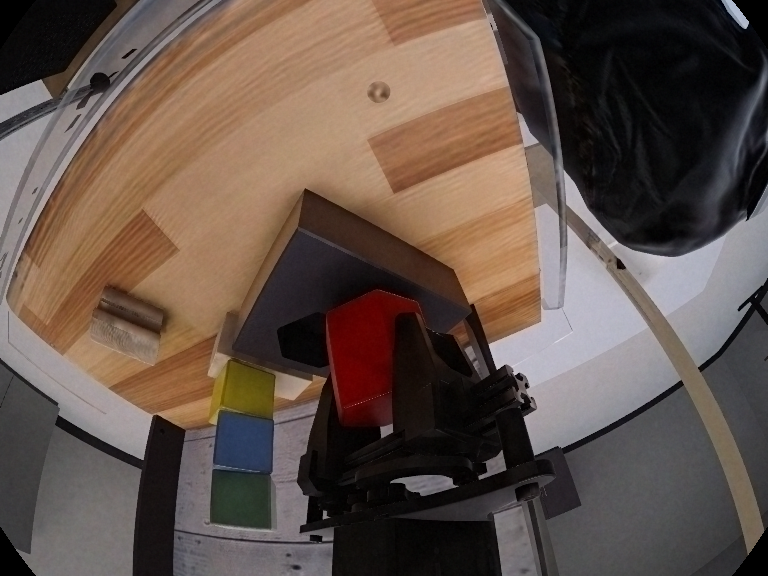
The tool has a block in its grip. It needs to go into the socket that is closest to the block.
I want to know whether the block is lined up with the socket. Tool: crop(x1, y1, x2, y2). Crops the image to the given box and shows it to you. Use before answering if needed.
crop(210, 90, 590, 470)
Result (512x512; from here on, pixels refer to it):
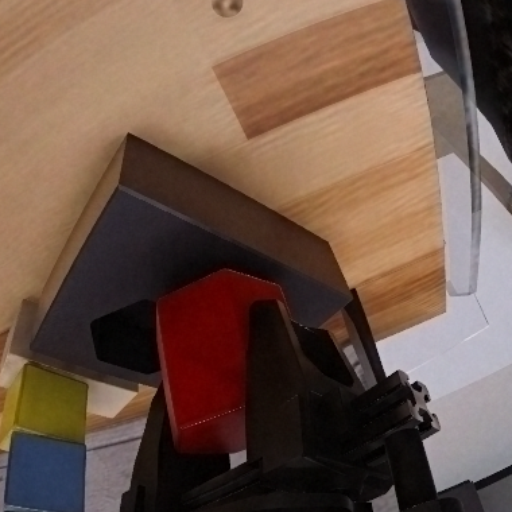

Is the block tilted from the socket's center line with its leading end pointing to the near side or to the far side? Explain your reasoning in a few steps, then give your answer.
Leading end at [216, 312]
30 mm back along its center line: [240, 399]
If it were straight, that would be at [228, 396]
The difference has a component of 5.4 px to the far side
At about 1.79 px/mm, that's 5.4 / 1.79 = 3.0 mm
Its tail end leans asin(3.0 / 30) = 6° that way, so its leading end points to the near side
So: Near side

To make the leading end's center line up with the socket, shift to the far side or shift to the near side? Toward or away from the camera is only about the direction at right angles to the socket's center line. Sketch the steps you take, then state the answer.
Leading end at [216, 312], socket at [146, 341]
Gap along the axis ≈ 6.9 mm
Pushed straight in, it lands at [214, 296]
Its miss has a component of 41.2 px to the near side
Scale that way ≈ 1.88 px/mm
Offset = 41.2 / 1.88 = 21.9 mm
So: Far side

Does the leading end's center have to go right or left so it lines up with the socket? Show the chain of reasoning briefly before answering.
Leading end at [216, 312], socket at [146, 341]
Gap along the axis ≈ 6.9 mm
Pushed straight in, it lands at [214, 296]
Its miss has a component of 69.7 px right
Scale that way ≈ 2.93 px/mm
Offset = 69.7 / 2.93 = 23.8 mm
So: Left

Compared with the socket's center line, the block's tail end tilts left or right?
Right

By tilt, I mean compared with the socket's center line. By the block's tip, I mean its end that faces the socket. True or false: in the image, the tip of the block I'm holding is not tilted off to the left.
False

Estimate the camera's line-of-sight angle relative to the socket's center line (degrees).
53 degrees

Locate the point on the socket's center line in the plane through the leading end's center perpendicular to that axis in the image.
[146, 356]
